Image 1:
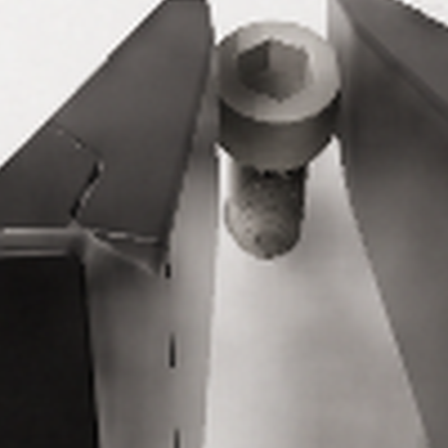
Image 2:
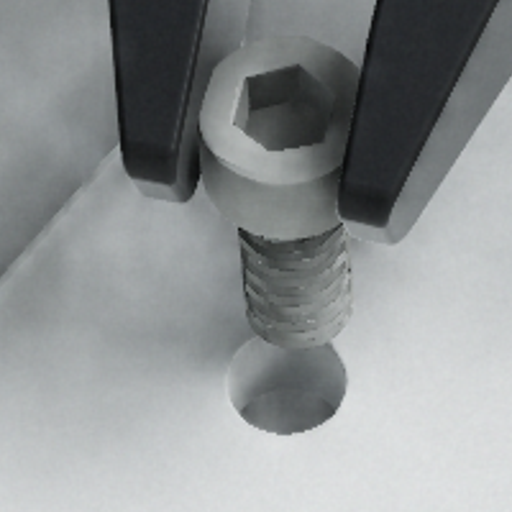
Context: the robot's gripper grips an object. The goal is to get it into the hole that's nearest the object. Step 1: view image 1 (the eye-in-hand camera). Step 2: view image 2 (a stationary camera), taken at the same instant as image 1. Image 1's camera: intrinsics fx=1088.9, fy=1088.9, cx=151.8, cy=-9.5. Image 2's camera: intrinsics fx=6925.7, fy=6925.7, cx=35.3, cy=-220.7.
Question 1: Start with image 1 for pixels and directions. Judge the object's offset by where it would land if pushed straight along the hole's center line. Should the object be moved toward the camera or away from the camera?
away from the camera
